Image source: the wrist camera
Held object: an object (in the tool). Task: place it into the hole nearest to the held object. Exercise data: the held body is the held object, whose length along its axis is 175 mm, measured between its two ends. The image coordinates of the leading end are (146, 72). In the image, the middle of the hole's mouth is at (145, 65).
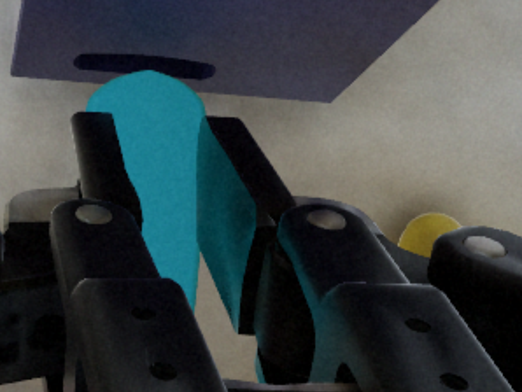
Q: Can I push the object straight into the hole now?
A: Not yet. Tilt the object's tail end 13° closer to the camera, pivoting on its leading end. Move the object 3.8 mm farther from the camera. Then guide it straight in.
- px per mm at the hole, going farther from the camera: 2.1
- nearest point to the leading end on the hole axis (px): (144, 80)
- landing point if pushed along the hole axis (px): (146, 57)
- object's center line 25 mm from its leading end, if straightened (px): (144, 202)
